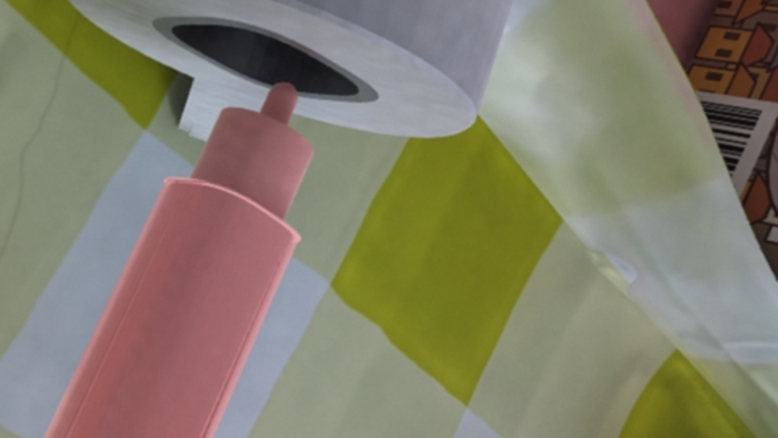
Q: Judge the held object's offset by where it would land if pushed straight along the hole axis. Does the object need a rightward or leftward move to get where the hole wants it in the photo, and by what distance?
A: Leftward, 3.4 mm
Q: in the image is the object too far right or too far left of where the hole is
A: too far right
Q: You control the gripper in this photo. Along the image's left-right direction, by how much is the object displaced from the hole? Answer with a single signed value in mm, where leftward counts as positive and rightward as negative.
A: -3.4 mm
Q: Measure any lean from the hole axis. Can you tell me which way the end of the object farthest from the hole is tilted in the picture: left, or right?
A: Left
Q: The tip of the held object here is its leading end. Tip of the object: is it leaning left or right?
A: Right.
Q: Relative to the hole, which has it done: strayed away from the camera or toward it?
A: away
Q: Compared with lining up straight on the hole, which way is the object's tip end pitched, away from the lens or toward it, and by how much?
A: Away from the lens, 8°
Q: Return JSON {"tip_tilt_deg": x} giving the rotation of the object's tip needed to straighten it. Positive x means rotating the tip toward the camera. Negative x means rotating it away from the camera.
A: {"tip_tilt_deg": 8}
